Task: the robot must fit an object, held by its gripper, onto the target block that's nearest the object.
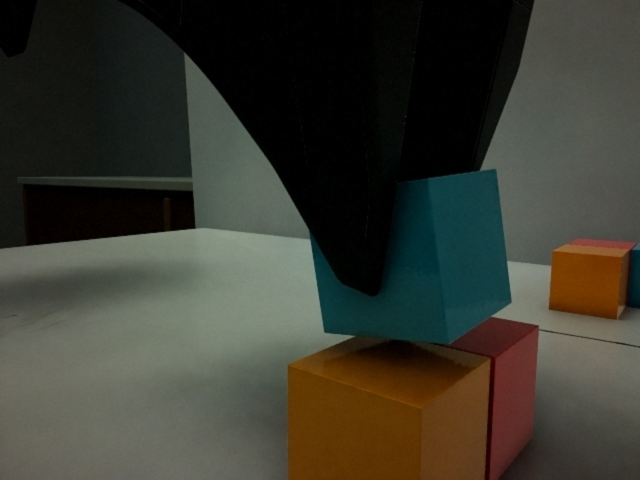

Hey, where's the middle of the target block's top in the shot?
(391, 360)
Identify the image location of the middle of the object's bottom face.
(418, 318)
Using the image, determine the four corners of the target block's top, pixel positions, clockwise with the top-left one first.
(285, 364), (370, 328), (492, 357), (421, 408)
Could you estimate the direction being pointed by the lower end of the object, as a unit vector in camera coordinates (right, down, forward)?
[0.15, 0.99, 0.08]
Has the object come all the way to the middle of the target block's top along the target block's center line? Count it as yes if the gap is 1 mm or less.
no
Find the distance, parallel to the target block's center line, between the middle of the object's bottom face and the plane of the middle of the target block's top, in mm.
8.4 mm
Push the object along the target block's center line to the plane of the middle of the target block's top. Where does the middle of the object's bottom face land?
(418, 345)
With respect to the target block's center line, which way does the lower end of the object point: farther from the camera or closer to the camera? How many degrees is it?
1 degree closer
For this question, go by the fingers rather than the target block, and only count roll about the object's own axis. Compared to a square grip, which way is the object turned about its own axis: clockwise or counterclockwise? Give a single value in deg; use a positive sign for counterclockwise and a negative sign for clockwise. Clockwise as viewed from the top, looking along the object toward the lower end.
-2
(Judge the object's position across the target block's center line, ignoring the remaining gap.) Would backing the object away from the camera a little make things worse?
Yes
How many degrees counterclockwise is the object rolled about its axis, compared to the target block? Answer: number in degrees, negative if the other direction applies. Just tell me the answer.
-2
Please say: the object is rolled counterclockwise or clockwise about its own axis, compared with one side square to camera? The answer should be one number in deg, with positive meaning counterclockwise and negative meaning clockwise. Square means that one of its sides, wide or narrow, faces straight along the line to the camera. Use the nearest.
-32
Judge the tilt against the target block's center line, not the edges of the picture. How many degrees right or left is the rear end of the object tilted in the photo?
9° left.
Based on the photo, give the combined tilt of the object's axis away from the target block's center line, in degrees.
9
